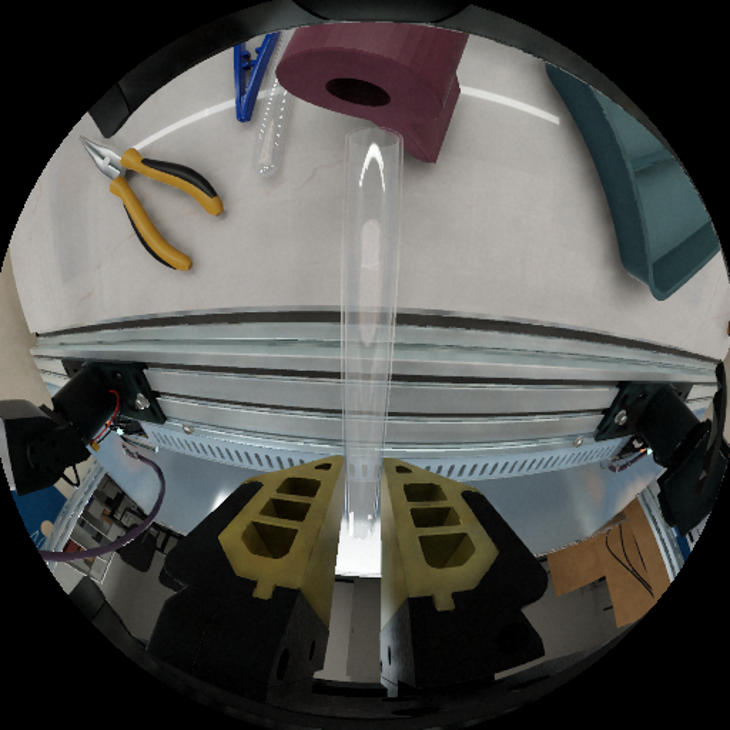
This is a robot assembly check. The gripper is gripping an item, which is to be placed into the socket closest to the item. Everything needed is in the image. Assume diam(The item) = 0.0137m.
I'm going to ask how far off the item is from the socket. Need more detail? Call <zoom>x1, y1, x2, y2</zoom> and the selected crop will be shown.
<zoom>220, 50, 500, 330</zoom>
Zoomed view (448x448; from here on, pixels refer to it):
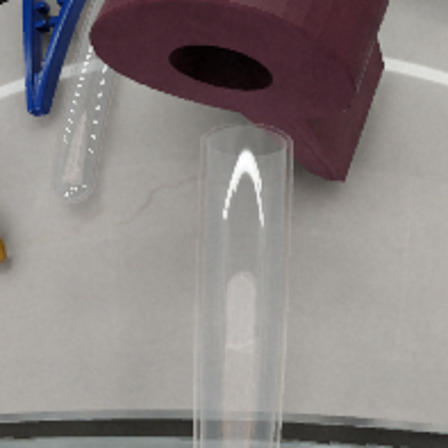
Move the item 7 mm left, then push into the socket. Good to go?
Not yet. Swing the item's rear end 13° left and 11° farther from the camera, pivoting on its leading end. Then make that move, and push it straight in.
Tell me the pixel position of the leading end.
[246, 141]
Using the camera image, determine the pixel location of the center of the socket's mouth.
[220, 69]
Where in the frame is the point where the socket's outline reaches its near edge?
[225, 48]
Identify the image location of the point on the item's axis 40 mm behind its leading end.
[238, 390]
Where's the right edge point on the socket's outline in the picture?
[272, 83]
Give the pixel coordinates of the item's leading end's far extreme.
[240, 157]
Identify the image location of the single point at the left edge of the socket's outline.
[168, 58]
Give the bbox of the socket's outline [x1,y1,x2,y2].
[168, 44, 272, 90]
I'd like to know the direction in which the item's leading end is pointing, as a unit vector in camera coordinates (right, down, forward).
[0.03, -0.91, -0.41]
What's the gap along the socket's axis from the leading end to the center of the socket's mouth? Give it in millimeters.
12 mm
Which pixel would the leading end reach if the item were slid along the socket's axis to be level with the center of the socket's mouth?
[268, 80]
